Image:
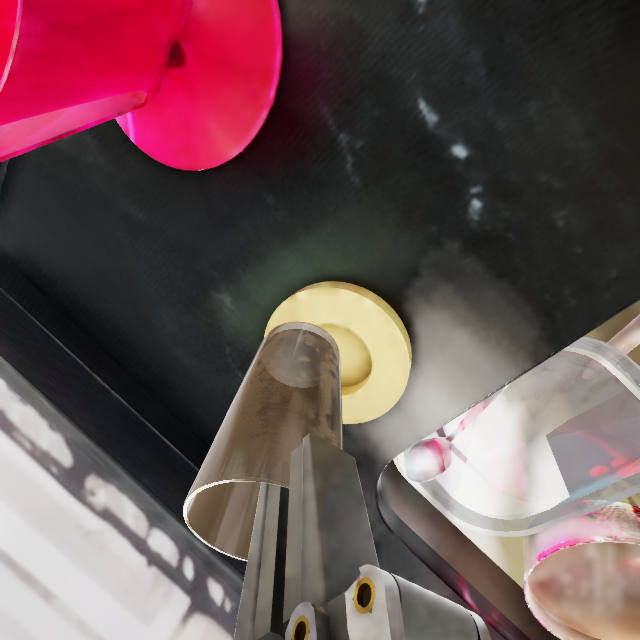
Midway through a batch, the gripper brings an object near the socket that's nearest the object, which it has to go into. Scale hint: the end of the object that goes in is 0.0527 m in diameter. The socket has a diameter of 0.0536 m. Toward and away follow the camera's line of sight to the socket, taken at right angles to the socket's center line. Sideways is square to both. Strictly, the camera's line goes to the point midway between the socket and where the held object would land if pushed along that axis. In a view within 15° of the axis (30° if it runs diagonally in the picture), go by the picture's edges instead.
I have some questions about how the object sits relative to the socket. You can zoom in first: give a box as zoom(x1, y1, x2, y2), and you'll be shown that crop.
zoom(130, 230, 400, 500)
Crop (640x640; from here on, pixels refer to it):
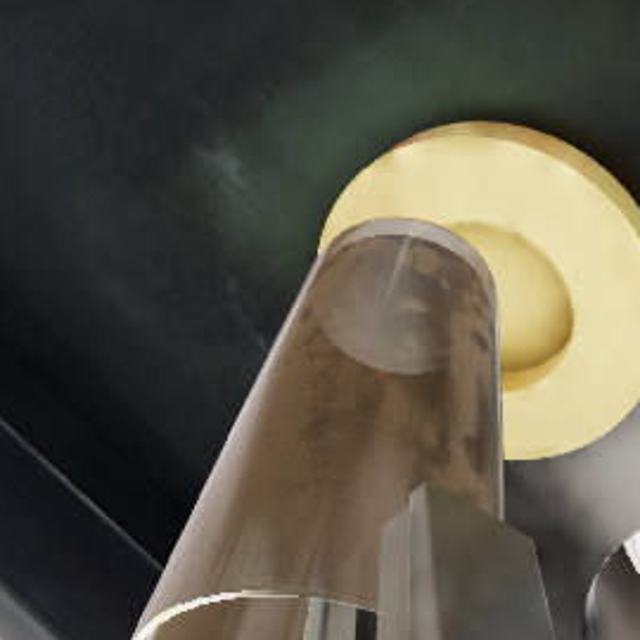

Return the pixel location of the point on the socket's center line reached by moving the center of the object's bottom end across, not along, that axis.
(469, 324)

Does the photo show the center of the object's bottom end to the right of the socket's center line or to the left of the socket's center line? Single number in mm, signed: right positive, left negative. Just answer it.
-19.5

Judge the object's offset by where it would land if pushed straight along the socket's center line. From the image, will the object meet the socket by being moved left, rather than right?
No

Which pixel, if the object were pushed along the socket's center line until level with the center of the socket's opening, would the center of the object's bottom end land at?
(415, 278)

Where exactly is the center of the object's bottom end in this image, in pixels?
(404, 291)

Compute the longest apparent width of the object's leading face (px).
185 px

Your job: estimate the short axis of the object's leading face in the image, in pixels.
143 px

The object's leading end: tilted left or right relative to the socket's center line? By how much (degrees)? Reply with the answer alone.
Left, 17.0°

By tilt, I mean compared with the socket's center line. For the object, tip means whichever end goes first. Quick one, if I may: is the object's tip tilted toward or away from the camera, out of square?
Toward

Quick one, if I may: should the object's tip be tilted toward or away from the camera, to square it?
Away

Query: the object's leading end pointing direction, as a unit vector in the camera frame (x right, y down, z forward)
[0.09, -0.55, 0.83]

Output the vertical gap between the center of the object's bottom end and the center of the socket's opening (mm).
8.6 mm

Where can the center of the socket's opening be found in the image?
(478, 309)
